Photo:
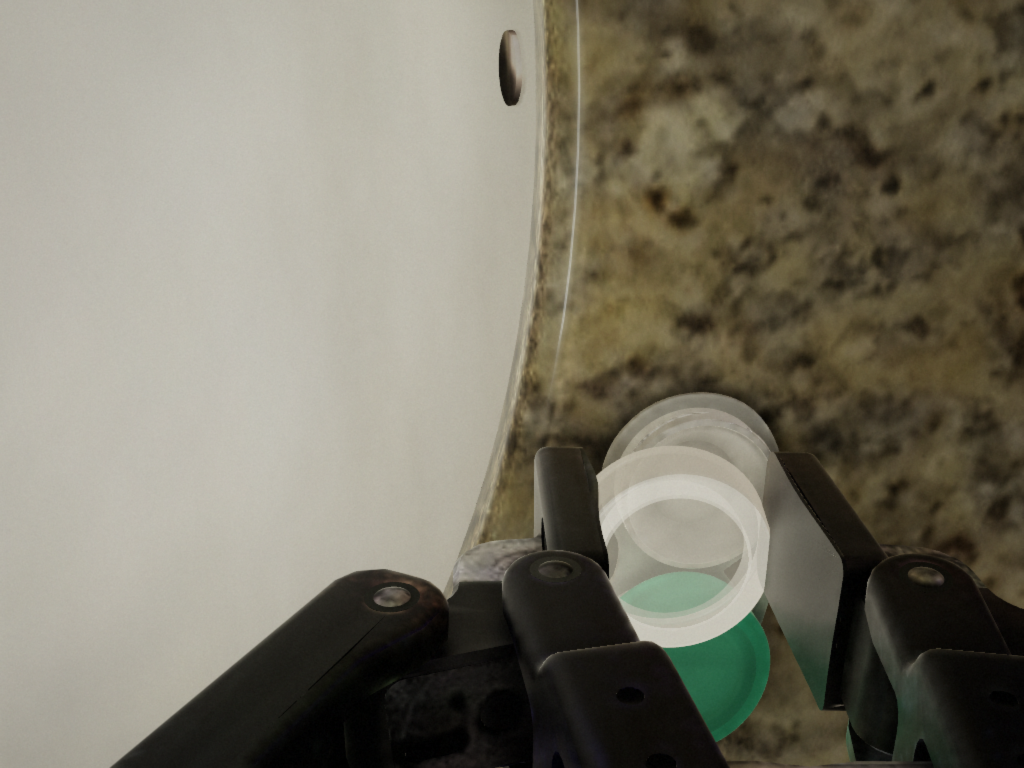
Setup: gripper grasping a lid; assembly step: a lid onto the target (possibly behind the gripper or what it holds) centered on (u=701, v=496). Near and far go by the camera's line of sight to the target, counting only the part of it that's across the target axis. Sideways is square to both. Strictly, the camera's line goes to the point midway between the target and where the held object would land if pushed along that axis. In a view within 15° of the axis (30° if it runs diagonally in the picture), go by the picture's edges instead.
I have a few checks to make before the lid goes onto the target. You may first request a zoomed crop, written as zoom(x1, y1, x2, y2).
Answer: zoom(370, 250, 840, 720)
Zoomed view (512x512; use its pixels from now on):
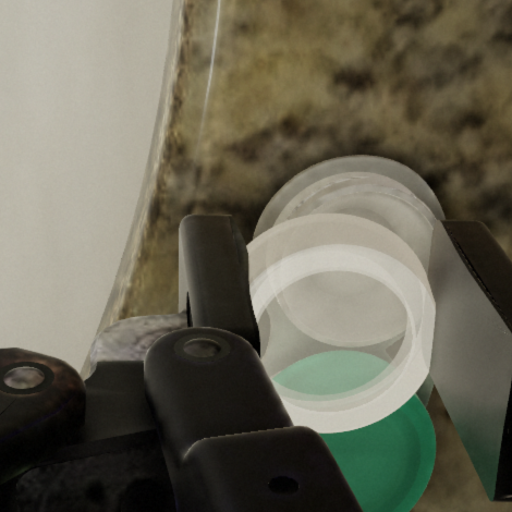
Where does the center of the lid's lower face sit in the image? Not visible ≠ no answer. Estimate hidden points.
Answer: (322, 313)
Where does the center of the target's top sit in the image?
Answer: (361, 268)
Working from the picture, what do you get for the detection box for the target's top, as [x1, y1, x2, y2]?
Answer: [273, 184, 446, 348]
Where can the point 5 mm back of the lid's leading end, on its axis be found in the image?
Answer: (328, 329)
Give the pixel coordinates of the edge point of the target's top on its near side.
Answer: (318, 198)
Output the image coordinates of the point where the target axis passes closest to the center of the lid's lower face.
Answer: (377, 292)
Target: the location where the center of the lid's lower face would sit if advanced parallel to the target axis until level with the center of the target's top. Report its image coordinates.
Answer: (308, 287)
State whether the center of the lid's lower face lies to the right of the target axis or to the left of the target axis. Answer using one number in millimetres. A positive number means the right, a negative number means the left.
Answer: -8.3
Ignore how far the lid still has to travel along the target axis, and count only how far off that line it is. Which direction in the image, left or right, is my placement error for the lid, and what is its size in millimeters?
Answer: Left, 8.3 mm
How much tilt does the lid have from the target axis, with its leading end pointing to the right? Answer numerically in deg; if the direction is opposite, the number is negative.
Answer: 5
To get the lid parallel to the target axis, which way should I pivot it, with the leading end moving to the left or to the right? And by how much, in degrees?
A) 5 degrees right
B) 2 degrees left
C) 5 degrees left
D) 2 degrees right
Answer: C
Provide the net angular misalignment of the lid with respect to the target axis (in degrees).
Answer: 5
